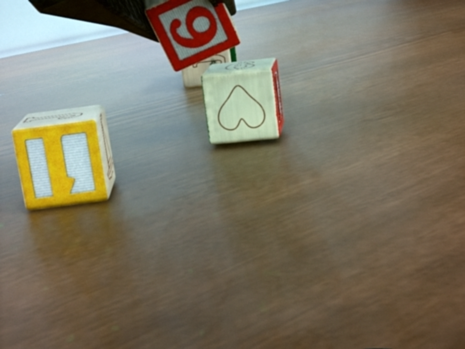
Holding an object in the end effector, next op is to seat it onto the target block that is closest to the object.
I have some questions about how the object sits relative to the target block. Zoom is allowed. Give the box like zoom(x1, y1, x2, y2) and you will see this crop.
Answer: zoom(80, 0, 290, 210)
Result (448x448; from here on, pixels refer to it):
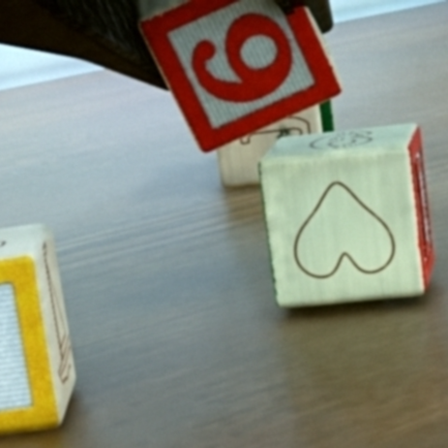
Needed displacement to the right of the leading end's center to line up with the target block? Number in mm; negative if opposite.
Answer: 13.6
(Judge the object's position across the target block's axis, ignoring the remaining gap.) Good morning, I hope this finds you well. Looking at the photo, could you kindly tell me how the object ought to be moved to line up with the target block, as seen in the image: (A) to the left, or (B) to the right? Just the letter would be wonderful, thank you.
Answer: B
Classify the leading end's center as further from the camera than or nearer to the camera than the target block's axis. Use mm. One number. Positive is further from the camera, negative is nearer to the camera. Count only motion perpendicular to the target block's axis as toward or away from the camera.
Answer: -2.1
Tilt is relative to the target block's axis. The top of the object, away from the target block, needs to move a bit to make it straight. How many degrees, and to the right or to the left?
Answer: 16° to the right
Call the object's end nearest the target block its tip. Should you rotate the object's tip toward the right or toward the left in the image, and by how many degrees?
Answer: Toward the left, 16°
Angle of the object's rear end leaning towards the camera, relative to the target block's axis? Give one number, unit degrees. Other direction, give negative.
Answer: 18
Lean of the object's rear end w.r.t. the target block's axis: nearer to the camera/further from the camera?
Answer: nearer
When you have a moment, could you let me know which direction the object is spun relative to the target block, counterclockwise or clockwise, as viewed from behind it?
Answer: Counterclockwise
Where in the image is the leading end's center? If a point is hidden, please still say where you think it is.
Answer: (266, 96)
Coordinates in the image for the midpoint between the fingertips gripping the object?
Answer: (245, 37)
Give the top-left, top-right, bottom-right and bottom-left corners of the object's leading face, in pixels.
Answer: (191, 97), (326, 37), (346, 95), (202, 158)
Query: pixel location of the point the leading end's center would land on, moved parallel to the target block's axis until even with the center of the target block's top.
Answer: (273, 150)
